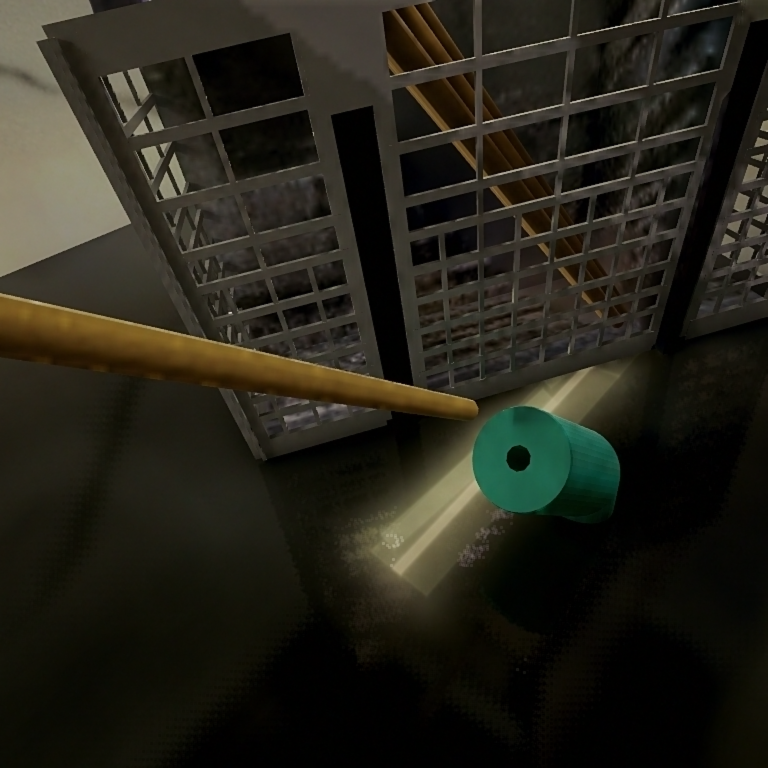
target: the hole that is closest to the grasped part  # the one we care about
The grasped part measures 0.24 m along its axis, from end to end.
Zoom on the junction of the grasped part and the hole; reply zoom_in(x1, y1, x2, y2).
zoom_in(350, 320, 540, 510)
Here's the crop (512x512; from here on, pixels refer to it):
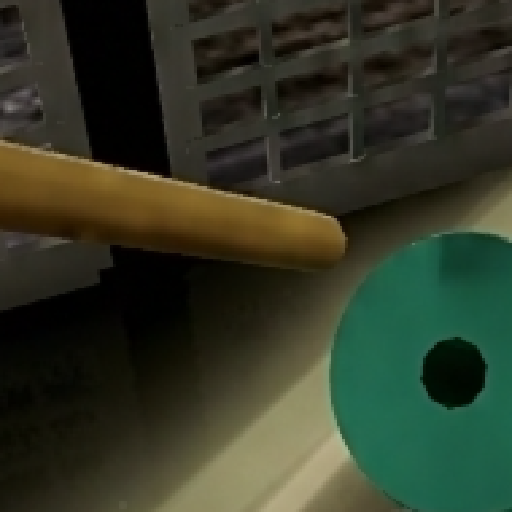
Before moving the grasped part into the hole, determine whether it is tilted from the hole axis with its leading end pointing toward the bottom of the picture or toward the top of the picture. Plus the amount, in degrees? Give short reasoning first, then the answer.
Leading end at (327, 244)
30 mm back along its center line: (65, 197)
If it were straight, that would be at (90, 166)
The difference has a component of 35.1 px toward the bottom of the picture
At about 15.26 px/mm, that's 35.1 / 15.26 = 2.3 mm
Its back end leans asin(2.3 / 30) = 4° that way, so its leading end points toward the top of the picture
Answer: 4 degrees up
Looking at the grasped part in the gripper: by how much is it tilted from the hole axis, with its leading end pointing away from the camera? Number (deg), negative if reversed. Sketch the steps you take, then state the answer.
If it were straight, the grasped part would be seen about 32° from end-on
It's seen about 35° from end-on
Its back end leans 35 - 32 = 3° further from the camera, so its leading end points nearer to the camera
Answer: -3
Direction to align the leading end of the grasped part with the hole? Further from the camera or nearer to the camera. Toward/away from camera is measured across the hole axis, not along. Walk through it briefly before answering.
Leading end at (327, 244), hole at (453, 372)
Gap along the axis ≈ 14.3 mm
Pushed straight in, it lands at (411, 271)
Its miss has a component of 66.8 px further from the camera
Scale that way ≈ 10.55 px/mm
Offset = 66.8 / 10.55 = 6.3 mm
Answer: Nearer
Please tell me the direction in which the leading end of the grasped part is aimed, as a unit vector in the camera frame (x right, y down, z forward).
[0.69, 0.14, 0.71]
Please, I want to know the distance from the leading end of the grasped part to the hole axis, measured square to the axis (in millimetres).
9.8
